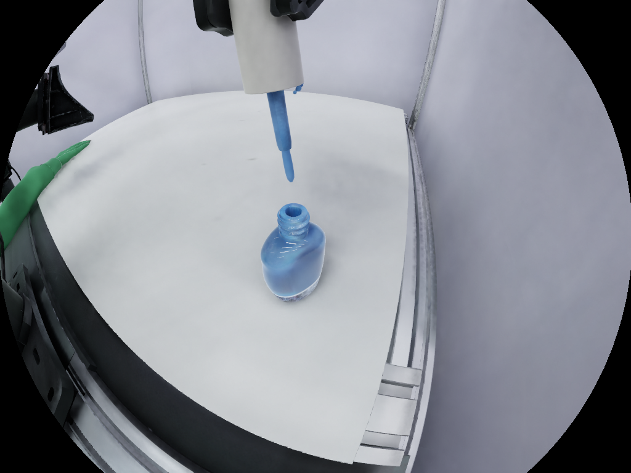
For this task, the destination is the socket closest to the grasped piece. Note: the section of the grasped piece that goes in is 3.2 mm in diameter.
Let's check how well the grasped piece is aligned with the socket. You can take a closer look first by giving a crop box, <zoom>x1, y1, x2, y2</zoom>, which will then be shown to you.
<zoom>220, 100, 360, 240</zoom>
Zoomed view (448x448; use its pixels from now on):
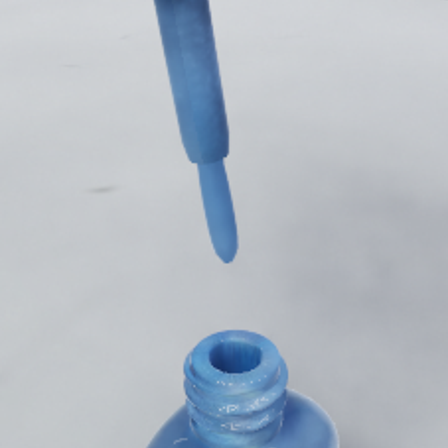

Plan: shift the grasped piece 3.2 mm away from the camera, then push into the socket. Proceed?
No. That move goes the wrong way. Tilt the grasped piece's upper end 8° right and 4° away from the camera, pivoting on its lower end. Move the grasped piece 3.2 mm toward the camera. Then guide it straight in.

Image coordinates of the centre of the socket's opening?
(235, 355)

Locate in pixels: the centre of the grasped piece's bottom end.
(228, 259)

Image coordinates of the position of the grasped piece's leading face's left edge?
(215, 261)

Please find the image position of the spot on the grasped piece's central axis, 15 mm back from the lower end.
(206, 141)

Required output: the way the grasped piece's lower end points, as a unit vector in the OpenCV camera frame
[0.08, 0.63, 0.78]

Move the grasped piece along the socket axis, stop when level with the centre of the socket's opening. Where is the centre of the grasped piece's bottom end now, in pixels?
(229, 338)
